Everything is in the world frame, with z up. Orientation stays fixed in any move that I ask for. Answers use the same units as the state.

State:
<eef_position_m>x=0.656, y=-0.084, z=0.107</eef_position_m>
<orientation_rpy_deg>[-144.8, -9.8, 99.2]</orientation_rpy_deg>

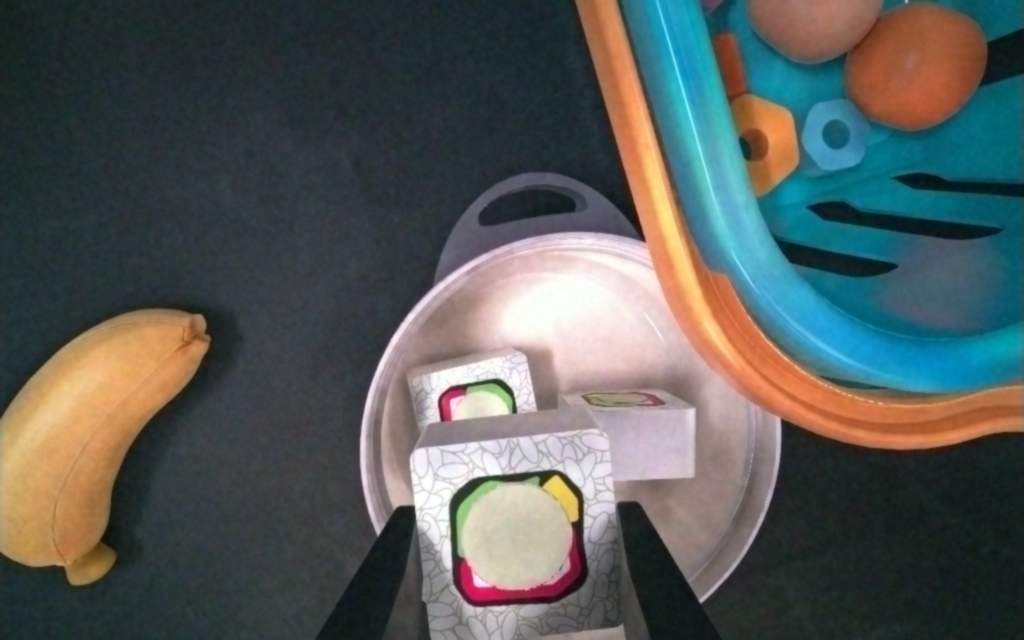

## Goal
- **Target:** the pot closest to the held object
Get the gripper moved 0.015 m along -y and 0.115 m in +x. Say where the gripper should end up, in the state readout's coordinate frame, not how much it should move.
x=0.771, y=-0.099, z=0.107

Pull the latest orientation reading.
[-144.8, -9.8, 99.2]
